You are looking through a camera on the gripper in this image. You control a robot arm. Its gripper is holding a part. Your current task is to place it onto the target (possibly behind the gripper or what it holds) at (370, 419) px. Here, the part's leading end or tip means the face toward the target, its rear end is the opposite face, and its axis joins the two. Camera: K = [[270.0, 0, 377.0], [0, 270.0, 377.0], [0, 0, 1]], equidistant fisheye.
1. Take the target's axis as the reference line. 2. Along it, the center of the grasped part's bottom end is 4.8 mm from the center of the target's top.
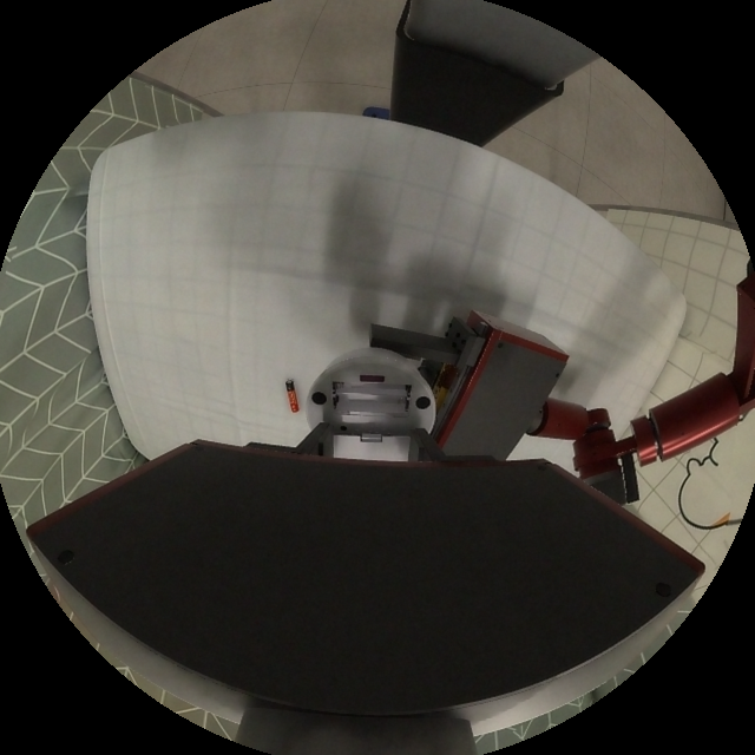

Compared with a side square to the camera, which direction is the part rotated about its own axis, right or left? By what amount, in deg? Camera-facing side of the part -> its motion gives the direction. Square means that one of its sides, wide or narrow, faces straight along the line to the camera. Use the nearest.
3 deg left

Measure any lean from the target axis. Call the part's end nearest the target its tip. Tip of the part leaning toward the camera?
No

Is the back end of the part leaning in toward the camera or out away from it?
toward

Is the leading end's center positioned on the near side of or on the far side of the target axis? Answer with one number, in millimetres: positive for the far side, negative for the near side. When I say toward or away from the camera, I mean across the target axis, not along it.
+9

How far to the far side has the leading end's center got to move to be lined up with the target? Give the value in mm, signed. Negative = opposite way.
-9

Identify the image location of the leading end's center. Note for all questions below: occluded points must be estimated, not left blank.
(371, 435)

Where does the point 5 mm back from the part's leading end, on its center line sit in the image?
(371, 438)

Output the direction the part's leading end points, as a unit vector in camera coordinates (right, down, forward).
[0.02, -0.31, 0.95]

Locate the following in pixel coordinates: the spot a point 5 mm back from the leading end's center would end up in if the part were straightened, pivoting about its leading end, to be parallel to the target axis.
(371, 440)

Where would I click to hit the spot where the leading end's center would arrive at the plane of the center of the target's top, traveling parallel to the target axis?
(371, 430)
